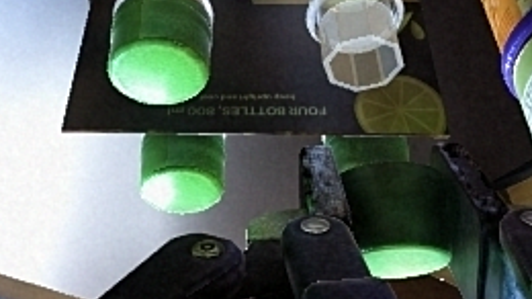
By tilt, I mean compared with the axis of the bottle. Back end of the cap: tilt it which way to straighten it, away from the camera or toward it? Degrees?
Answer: Toward the camera, 11.9°
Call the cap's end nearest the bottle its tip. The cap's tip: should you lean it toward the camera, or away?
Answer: away
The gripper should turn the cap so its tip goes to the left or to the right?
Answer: So the tip goes to the left.
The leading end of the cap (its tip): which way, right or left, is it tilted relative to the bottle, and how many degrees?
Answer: Right, 3.2°
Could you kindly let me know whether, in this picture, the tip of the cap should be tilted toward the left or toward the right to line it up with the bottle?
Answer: The tip should be tilted toward the left.
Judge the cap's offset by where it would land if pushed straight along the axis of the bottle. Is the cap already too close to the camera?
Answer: No
